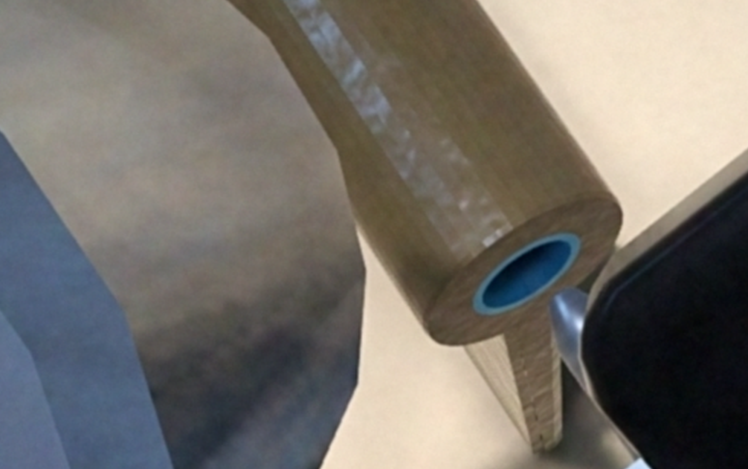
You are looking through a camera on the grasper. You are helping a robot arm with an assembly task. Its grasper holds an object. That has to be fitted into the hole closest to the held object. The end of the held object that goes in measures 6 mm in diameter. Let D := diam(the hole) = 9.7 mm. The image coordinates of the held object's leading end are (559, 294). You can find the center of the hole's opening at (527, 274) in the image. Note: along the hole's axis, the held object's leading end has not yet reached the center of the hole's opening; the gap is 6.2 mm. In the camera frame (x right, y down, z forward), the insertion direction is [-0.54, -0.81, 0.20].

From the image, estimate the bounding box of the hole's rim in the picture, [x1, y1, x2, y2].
[482, 240, 571, 307]
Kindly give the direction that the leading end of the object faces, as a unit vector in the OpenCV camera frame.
[-0.56, -0.81, 0.14]
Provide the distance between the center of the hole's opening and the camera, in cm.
14.6 cm
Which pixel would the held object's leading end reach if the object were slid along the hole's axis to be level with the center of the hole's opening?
(522, 239)
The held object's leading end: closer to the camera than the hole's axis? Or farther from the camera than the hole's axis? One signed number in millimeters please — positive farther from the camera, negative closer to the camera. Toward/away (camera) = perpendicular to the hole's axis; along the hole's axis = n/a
-8
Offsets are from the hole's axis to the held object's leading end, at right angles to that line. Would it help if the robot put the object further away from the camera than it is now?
Yes
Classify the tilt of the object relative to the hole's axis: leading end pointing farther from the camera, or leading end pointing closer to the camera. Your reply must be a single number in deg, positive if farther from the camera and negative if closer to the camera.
-4
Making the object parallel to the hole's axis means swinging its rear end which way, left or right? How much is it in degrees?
Left, 1°
